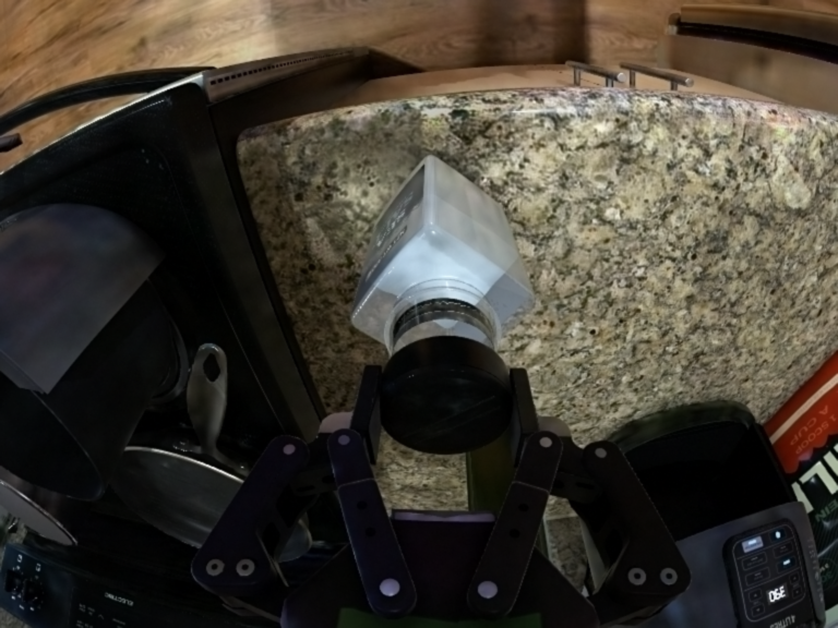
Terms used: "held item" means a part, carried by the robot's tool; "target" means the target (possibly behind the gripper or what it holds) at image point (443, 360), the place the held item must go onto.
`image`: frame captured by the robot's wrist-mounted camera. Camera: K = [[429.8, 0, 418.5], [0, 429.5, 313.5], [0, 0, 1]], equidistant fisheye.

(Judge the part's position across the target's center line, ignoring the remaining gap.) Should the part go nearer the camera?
Yes
